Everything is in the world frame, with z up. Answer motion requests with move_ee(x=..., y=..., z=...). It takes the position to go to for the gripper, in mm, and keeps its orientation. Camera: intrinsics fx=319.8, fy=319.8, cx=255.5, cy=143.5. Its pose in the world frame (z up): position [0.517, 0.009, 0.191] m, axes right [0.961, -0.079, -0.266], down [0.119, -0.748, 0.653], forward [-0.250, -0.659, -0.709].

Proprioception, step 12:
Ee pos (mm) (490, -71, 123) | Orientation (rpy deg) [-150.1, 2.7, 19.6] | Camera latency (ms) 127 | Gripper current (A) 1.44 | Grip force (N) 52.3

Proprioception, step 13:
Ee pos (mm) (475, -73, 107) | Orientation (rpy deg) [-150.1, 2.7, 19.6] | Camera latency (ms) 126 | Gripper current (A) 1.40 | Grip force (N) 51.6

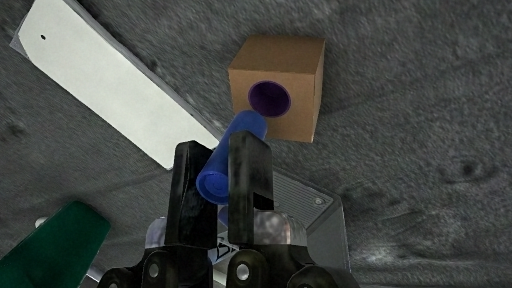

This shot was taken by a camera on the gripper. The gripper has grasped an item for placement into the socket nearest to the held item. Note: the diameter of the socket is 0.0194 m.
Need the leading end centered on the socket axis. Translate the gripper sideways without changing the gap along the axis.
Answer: move_ee(x=481, y=-67, z=107)
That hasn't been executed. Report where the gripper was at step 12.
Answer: (490, -71, 123)
